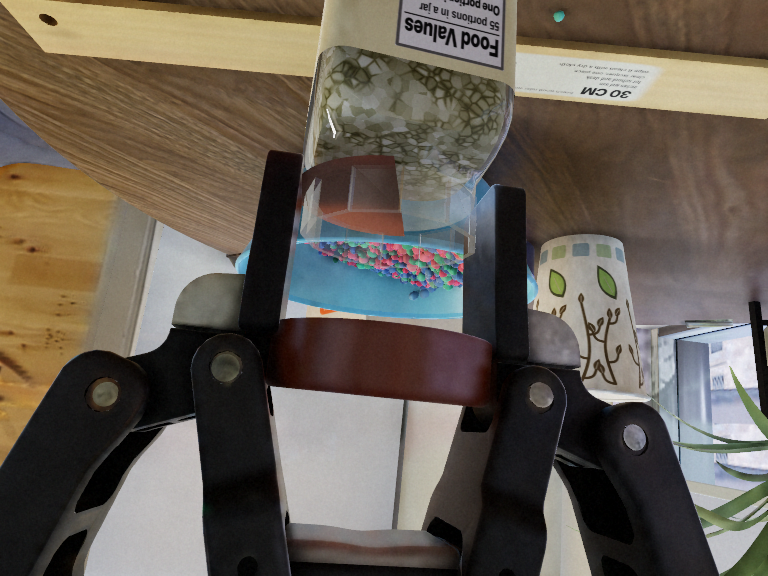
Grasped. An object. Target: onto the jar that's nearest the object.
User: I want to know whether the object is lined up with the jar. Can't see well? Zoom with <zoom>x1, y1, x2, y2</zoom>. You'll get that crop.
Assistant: <zoom>230, 60, 640, 470</zoom>
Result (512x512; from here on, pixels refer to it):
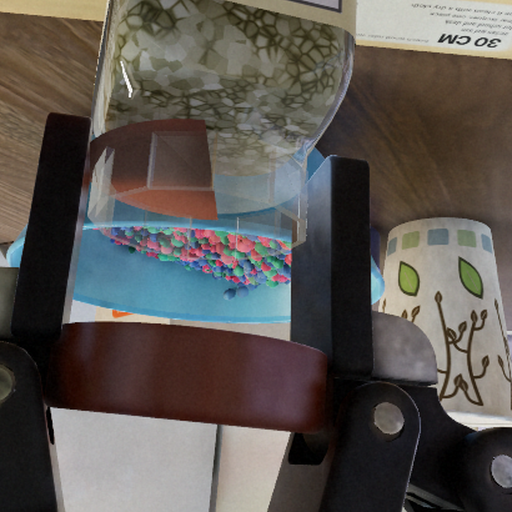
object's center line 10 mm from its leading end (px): (182, 406)

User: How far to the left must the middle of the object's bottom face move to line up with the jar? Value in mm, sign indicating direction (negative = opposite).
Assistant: 0
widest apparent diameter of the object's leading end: 277 px
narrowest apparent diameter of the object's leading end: 32 px

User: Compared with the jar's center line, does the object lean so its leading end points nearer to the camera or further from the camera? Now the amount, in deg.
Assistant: nearer, 2.2°
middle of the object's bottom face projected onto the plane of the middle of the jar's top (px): (199, 222)
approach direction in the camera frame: [0.08, -0.97, 0.24]
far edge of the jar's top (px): (195, 259)
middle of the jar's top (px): (198, 228)
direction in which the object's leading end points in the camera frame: [0.09, -0.97, 0.21]
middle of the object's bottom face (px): (188, 344)
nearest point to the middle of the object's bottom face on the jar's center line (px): (188, 347)
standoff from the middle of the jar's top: 21 mm

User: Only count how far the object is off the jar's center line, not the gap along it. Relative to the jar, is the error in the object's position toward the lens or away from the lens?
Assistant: Toward the lens

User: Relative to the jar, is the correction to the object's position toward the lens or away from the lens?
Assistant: Away from the lens
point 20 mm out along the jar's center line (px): (188, 340)
